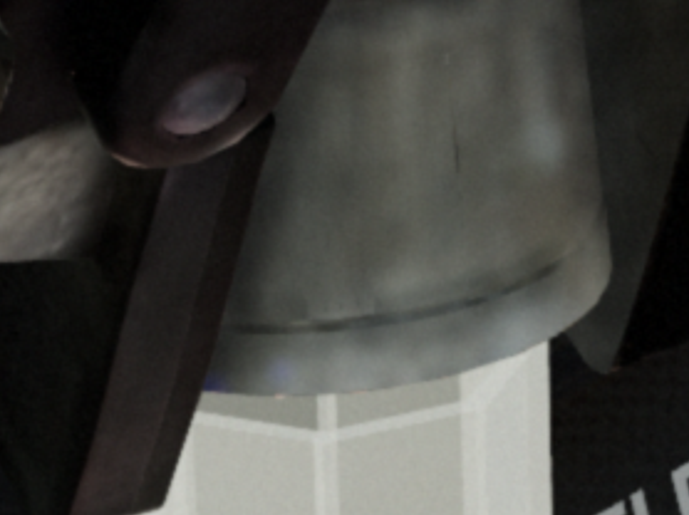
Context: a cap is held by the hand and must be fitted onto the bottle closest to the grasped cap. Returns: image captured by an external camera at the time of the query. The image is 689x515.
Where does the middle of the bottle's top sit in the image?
(324, 336)

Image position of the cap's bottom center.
(340, 293)

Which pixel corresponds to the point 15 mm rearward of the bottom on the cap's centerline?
(315, 55)

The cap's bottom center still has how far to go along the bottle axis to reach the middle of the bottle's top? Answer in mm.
3.6 mm

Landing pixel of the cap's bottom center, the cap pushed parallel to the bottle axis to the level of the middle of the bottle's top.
(343, 349)

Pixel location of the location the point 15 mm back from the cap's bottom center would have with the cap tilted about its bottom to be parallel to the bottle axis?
(329, 60)

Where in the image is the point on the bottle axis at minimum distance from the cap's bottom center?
(321, 281)

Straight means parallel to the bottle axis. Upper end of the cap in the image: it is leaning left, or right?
left

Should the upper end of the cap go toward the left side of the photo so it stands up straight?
No

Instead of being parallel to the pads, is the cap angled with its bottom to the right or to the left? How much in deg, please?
0°

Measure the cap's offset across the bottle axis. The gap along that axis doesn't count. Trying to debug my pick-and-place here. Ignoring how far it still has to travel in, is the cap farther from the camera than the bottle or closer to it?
Closer

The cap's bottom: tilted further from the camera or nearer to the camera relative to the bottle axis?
nearer

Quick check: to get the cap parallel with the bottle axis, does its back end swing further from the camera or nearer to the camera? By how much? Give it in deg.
nearer, 3°
